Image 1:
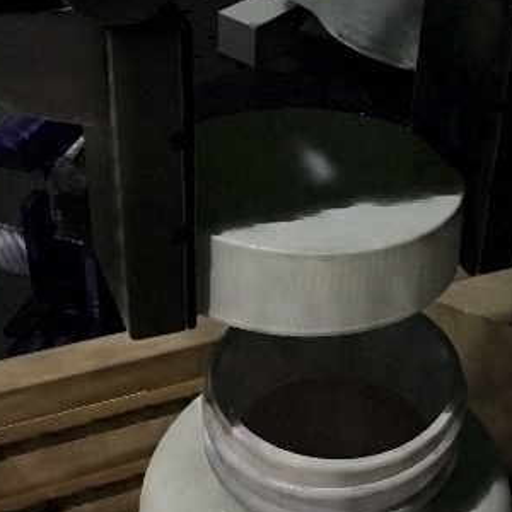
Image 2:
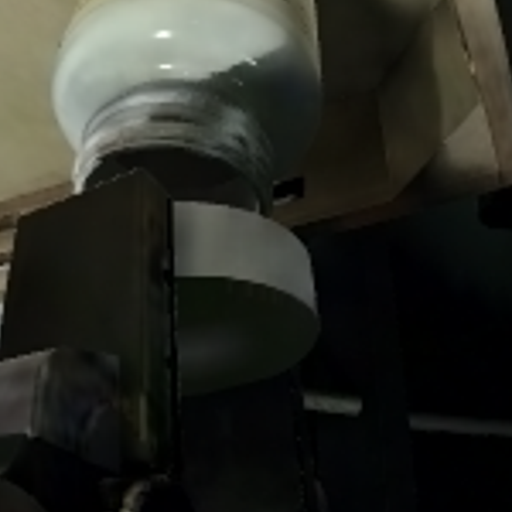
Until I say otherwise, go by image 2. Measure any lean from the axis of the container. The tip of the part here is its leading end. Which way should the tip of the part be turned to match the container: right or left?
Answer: Right
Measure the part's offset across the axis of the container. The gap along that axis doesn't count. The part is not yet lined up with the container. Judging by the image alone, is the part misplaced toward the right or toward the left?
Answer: Toward the right
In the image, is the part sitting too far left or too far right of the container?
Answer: Right
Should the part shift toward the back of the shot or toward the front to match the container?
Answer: Toward the back
